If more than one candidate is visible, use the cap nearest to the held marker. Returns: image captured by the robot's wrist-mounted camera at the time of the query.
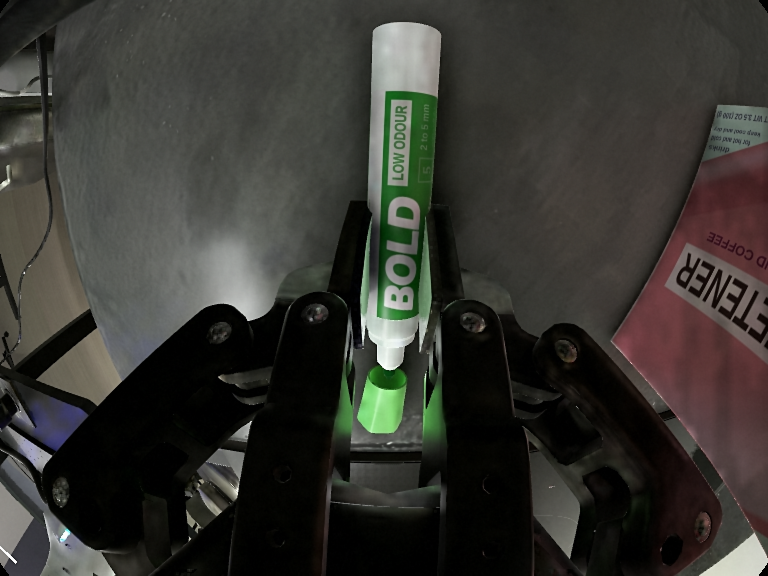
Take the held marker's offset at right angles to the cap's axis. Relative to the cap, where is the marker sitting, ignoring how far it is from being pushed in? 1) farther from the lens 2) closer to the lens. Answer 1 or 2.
2
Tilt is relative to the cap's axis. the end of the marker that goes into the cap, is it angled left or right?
right
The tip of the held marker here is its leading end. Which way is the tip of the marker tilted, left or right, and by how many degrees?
Right, 6 degrees
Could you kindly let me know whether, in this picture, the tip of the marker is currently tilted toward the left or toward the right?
The tip is tilted toward the right.
